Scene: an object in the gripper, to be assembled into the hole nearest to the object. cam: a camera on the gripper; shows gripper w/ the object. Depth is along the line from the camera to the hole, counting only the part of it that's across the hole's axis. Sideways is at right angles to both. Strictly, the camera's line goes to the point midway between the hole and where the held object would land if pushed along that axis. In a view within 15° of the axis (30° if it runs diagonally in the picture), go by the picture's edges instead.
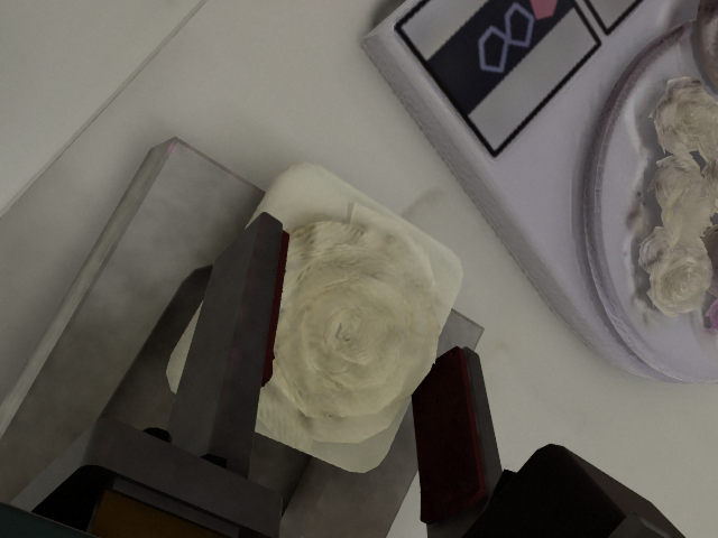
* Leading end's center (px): x=327, y=317
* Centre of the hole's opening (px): x=239, y=416
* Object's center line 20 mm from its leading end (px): x=367, y=325
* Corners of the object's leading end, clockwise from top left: x=282, y=139, x=465, y=262, x=368, y=480, x=152, y=386
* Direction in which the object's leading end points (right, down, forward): [-0.48, -0.03, 0.88]
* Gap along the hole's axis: 16.2 mm
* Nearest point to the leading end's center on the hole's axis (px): x=259, y=434
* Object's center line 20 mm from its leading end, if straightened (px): x=363, y=329
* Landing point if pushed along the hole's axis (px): x=303, y=309

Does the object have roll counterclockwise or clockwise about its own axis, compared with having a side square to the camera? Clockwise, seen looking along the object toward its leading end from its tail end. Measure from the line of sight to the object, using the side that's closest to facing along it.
Clockwise

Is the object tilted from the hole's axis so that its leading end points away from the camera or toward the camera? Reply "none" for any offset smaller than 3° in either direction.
none

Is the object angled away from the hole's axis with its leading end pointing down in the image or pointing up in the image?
Down

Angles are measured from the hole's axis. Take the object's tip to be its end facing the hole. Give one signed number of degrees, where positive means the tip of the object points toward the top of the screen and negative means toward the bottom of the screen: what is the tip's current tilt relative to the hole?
-3

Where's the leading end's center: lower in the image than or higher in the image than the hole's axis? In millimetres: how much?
Higher, 32.6 mm

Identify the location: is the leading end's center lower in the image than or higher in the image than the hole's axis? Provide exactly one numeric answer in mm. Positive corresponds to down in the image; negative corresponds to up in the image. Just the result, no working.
-32.6
